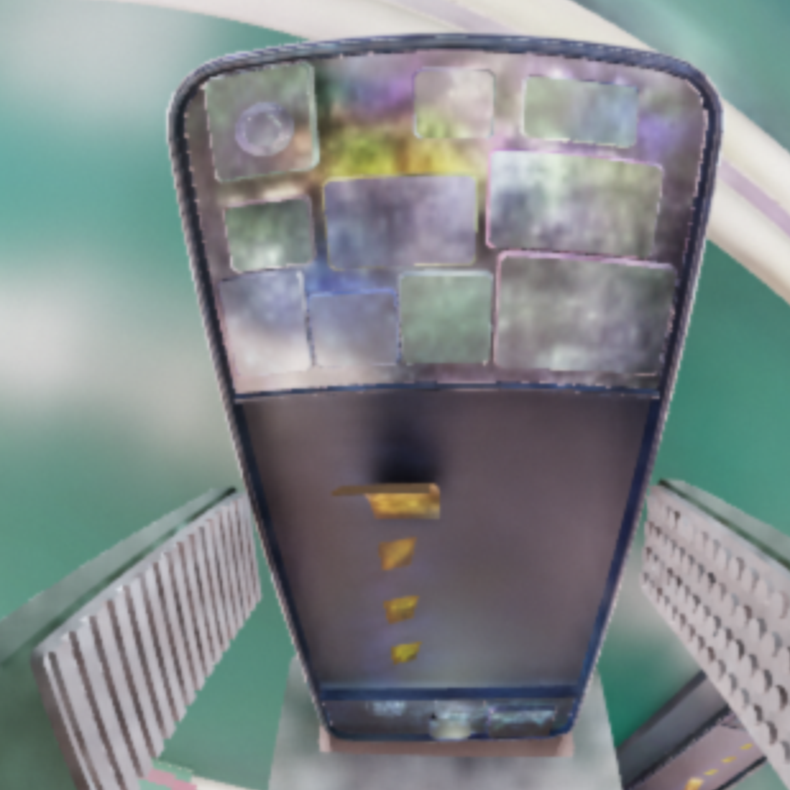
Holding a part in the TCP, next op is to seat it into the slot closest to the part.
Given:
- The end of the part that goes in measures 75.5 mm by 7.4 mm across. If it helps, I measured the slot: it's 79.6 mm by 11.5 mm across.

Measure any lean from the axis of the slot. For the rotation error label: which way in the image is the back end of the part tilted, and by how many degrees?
Left, 4°
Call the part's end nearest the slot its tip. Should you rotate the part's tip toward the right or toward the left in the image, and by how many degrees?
Toward the left, 4°
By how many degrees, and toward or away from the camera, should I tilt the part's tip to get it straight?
4 degrees, toward the camera.
